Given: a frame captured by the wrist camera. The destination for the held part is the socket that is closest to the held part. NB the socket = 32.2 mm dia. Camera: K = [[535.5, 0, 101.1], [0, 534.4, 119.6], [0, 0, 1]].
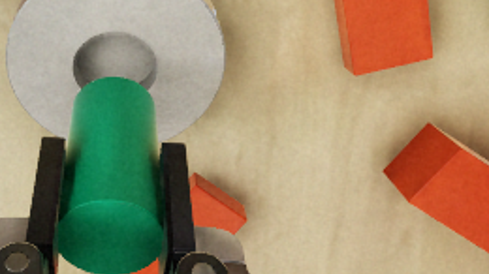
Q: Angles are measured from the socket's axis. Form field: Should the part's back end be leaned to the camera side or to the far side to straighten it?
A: The back end should be leaned 2.1° to the far side.

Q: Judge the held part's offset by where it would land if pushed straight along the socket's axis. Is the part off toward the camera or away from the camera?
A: away from the camera
